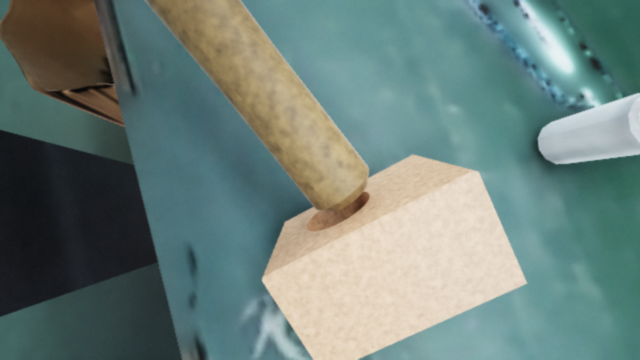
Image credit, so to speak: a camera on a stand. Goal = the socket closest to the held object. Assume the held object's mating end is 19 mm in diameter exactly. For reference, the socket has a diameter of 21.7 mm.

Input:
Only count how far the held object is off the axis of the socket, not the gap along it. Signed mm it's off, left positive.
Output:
-4.8 mm

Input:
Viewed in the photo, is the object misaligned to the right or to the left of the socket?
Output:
Right

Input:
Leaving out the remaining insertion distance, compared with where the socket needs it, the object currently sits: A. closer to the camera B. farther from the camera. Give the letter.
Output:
A

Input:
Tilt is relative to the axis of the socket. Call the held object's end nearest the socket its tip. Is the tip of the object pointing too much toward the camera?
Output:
No

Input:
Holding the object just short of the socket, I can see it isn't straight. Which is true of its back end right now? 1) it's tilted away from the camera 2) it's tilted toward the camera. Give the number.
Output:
2

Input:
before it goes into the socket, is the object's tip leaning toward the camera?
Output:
no

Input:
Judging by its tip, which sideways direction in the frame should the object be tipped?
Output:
Left
